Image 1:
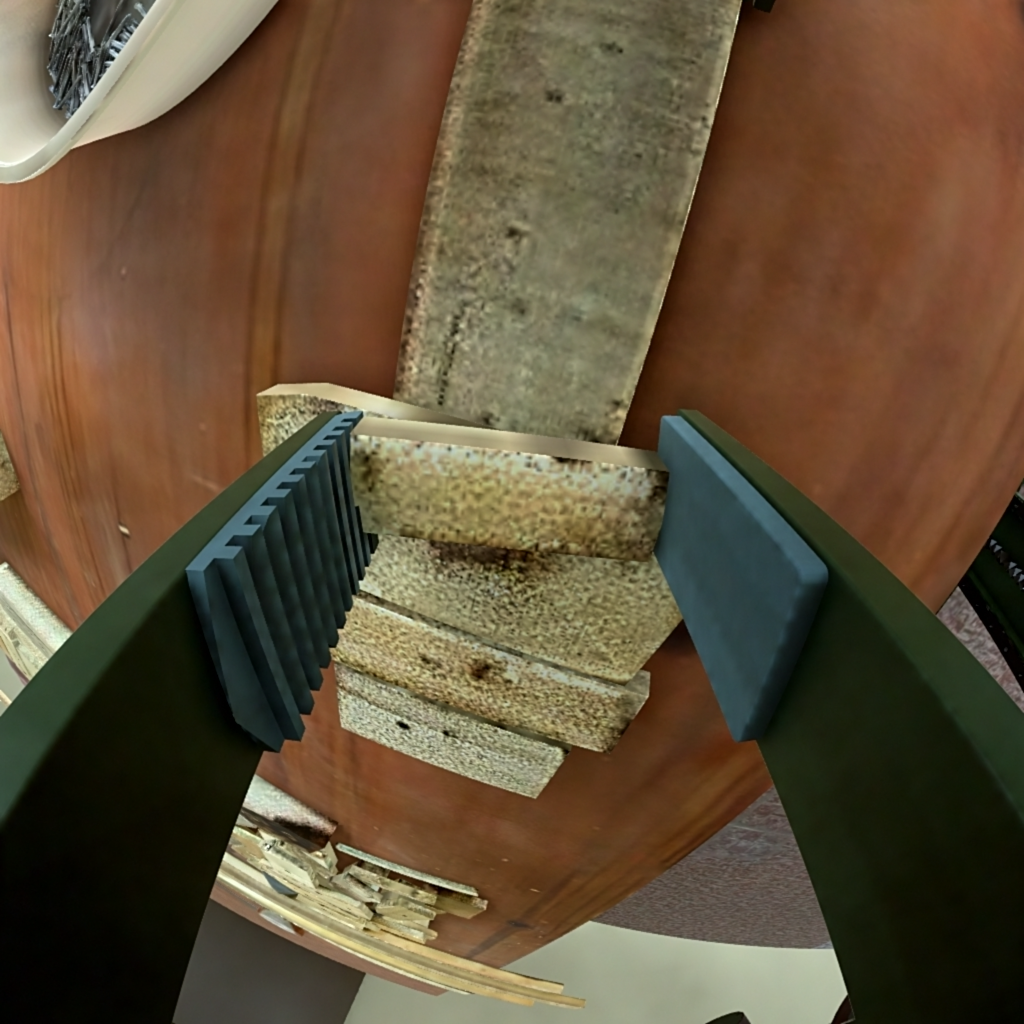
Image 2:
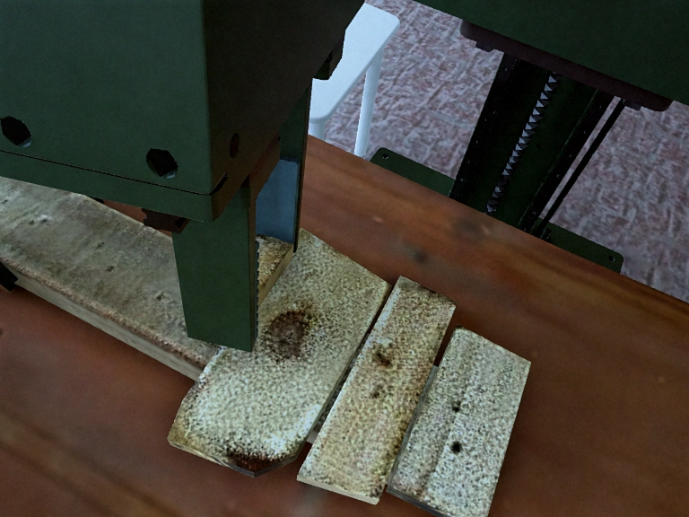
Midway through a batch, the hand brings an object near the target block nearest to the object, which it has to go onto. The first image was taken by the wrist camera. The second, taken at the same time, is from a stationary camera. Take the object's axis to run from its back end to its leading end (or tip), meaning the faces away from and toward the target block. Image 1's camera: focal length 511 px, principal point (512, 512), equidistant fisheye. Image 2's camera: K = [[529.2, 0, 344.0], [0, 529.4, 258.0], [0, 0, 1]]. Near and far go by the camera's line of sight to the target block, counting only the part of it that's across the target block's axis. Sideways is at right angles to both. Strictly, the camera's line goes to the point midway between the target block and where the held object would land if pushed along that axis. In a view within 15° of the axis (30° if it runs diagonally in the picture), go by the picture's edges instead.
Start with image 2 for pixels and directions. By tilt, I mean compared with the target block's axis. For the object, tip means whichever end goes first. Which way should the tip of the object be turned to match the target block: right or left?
Right
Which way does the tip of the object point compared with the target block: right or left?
Left
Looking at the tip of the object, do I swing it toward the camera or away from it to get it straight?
Away
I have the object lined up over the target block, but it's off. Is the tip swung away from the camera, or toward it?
Toward the camera.
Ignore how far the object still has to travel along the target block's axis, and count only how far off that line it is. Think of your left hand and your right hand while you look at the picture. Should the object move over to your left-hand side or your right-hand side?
It should move over to the right-hand side.
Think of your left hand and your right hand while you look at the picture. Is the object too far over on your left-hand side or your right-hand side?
It's too far over on the left-hand side.
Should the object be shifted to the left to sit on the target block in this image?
No
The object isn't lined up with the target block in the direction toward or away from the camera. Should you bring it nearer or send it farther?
Nearer
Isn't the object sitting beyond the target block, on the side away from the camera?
Yes
